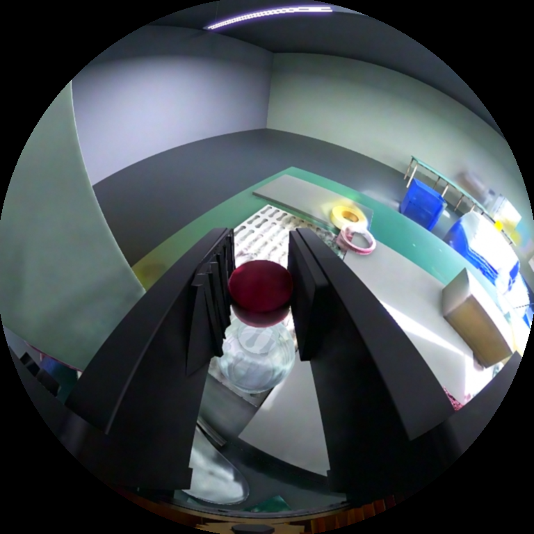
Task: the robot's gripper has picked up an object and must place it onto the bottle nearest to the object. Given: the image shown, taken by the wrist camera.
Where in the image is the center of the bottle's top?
(258, 334)
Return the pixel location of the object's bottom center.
(260, 301)
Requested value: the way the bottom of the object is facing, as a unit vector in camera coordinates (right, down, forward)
[-0.02, 0.67, 0.74]
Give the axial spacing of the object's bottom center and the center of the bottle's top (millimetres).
25.8
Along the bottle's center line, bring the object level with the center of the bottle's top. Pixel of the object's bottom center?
(258, 324)
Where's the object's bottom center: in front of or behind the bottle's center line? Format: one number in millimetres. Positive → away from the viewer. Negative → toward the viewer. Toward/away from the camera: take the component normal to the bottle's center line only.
5.5
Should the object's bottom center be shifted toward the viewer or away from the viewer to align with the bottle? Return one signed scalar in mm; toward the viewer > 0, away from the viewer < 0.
5.5
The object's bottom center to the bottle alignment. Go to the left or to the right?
Right
